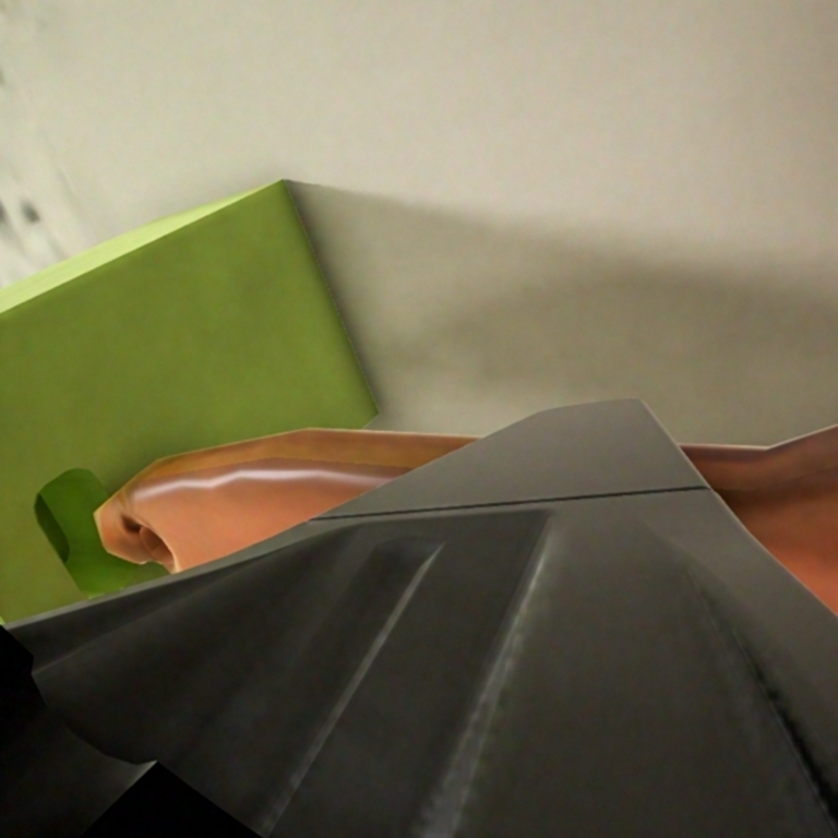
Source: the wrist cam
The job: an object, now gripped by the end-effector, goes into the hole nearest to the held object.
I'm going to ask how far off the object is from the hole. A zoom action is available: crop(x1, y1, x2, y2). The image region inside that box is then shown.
crop(0, 370, 410, 780)
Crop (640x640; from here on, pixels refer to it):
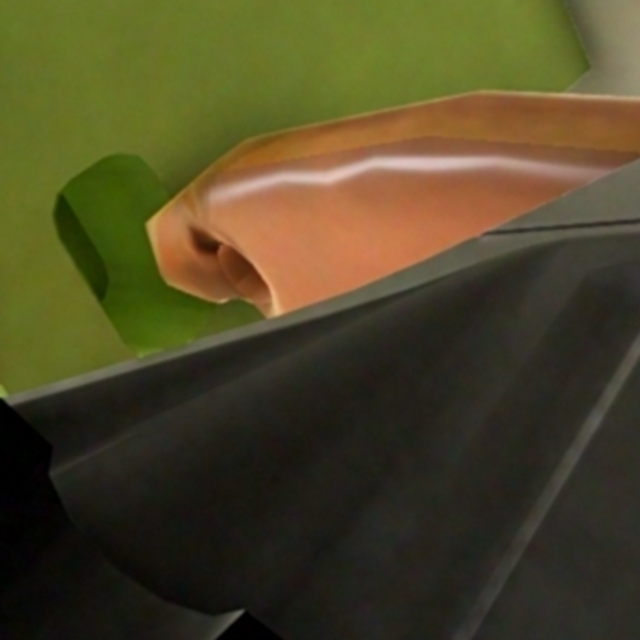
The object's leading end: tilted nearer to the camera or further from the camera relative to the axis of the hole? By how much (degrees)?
1 degree nearer
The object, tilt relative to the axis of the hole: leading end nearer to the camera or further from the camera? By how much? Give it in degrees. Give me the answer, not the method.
1 degree nearer
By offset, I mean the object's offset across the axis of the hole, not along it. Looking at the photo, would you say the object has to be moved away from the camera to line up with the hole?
No
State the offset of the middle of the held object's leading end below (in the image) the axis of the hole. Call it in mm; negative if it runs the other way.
-3.3
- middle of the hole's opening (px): [139, 256]
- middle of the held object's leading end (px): [166, 228]
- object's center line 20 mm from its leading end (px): [275, 236]
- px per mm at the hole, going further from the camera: 8.5
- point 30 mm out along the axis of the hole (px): [308, 273]
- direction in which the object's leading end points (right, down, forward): [-0.79, 0.03, 0.61]
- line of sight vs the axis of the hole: 30 degrees
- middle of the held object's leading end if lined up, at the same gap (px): [141, 256]
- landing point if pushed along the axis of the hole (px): [164, 228]
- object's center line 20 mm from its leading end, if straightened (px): [273, 236]
